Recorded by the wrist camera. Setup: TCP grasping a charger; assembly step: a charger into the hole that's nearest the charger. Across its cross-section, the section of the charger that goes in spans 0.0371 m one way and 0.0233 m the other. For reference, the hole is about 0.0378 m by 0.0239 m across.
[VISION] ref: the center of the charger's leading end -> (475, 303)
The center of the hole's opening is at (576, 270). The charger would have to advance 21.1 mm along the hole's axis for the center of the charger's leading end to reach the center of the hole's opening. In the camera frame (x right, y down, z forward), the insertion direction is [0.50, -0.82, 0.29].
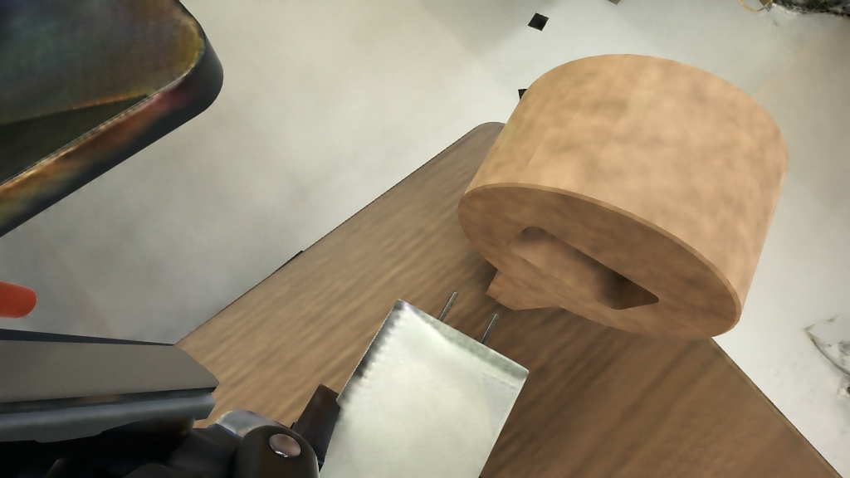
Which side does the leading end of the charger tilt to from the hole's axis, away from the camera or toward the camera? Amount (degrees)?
4 deg toward
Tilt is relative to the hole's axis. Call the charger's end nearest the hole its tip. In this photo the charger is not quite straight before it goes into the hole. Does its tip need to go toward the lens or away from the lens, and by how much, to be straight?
Away from the lens, 4°
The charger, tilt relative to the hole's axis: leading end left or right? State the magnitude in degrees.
1 deg right
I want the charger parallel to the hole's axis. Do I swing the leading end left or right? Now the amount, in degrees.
1 deg left
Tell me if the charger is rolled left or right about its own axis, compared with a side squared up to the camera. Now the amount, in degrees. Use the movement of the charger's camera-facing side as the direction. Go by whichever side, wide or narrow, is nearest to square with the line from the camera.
7 deg right
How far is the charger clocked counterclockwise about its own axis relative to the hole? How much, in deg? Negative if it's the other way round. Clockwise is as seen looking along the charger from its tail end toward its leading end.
1
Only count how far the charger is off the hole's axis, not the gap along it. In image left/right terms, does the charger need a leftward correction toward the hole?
No
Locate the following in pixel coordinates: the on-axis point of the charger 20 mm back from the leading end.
(438, 370)
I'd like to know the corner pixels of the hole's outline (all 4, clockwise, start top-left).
(503, 246), (531, 222), (666, 301), (613, 311)
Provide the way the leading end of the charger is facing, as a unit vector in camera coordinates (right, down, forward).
[0.50, -0.84, 0.21]
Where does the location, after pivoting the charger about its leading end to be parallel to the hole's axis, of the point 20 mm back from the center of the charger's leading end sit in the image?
(439, 370)
